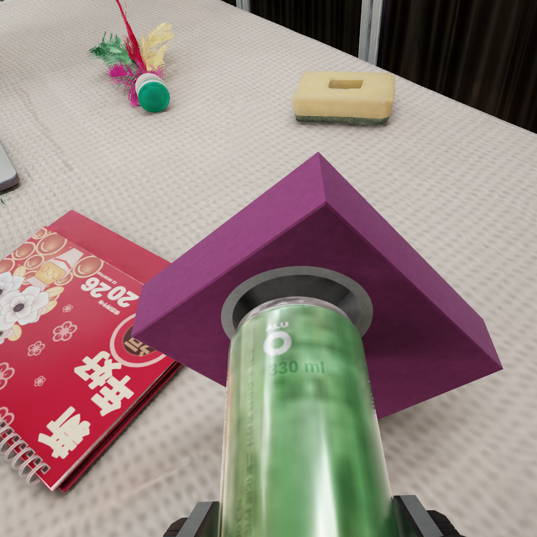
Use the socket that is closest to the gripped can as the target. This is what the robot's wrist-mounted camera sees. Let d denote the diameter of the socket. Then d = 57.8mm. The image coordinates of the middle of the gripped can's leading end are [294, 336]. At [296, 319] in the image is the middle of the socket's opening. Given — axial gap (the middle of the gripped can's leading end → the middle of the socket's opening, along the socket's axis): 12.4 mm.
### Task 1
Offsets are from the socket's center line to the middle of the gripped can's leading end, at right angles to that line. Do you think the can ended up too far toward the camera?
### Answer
Yes
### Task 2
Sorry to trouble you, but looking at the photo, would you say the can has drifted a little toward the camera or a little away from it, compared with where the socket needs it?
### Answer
toward
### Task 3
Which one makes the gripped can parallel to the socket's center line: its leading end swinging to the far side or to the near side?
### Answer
Near side
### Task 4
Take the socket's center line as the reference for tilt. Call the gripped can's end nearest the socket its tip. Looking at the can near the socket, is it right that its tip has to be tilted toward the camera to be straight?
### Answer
Yes
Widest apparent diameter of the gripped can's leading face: 119 px
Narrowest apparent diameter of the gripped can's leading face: 77 px
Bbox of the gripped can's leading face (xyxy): [235, 295, 354, 372]
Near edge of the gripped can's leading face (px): [291, 295]
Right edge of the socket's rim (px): [361, 315]
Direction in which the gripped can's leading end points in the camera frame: [-0.01, -0.67, 0.74]
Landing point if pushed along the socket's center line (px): [293, 314]
